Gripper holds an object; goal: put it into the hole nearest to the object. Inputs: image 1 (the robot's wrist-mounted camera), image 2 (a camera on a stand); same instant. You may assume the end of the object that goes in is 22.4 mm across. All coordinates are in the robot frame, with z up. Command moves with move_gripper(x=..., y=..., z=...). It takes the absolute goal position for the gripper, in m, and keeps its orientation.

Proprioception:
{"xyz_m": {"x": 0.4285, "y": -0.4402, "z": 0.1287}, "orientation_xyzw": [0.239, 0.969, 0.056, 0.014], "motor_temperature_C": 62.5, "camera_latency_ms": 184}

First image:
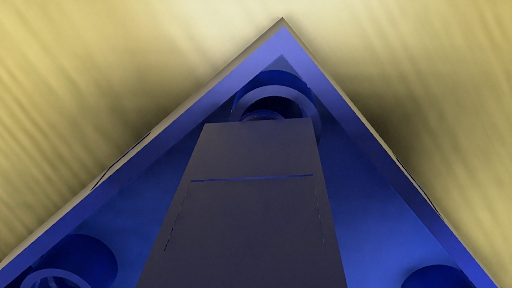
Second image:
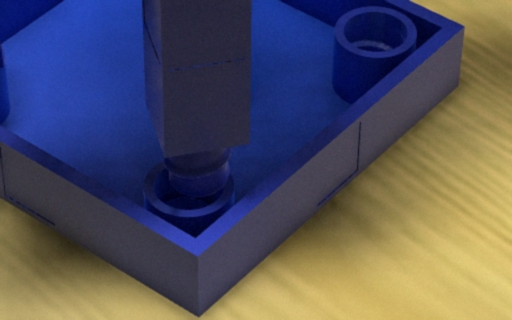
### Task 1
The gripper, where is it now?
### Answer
{"x": 0.4285, "y": -0.4402, "z": 0.1287}
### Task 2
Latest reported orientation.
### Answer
[0.239, 0.969, 0.056, 0.014]
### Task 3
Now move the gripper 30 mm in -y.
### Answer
move_gripper(x=0.4285, y=-0.4702, z=0.1287)
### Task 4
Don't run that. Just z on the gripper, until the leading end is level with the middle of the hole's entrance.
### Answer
move_gripper(x=0.4285, y=-0.4402, z=0.1279)
